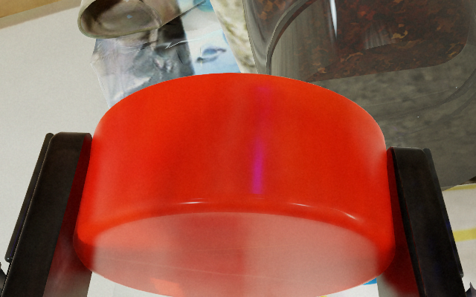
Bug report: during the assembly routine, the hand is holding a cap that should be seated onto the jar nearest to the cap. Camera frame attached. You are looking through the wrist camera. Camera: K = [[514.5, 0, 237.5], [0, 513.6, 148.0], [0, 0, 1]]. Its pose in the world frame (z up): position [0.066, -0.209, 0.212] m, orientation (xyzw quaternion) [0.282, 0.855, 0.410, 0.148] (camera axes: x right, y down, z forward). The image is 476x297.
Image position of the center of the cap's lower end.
(238, 158)
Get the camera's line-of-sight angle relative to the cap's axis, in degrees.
62 degrees
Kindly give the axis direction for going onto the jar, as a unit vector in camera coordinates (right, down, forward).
[0.02, -0.78, 0.62]
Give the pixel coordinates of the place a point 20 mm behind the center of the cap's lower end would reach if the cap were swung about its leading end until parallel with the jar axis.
(235, 250)
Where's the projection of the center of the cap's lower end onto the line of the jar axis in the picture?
(399, 161)
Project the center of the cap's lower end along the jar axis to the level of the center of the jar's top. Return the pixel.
(238, 135)
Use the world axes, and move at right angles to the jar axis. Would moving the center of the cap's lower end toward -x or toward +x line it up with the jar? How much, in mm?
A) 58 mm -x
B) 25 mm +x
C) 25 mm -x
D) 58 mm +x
C
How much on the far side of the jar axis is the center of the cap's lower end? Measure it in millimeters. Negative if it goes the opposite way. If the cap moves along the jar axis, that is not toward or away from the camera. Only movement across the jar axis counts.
-6
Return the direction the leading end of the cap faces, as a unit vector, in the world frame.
[-0.10, -0.12, -0.99]
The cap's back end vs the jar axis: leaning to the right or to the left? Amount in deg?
Left, 2 degrees
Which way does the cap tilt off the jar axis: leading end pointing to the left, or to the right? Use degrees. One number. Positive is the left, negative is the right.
-2
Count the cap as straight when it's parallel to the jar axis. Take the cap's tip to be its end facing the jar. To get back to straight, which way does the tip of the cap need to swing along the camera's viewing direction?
Away from the camera
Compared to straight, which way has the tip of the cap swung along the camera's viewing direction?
Toward the camera
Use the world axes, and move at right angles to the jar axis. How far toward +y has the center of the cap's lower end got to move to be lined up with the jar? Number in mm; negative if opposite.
+19
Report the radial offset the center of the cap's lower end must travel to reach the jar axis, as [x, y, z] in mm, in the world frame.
[-25.1, 19.1, 0.0]
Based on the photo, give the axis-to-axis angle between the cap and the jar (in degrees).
9 degrees
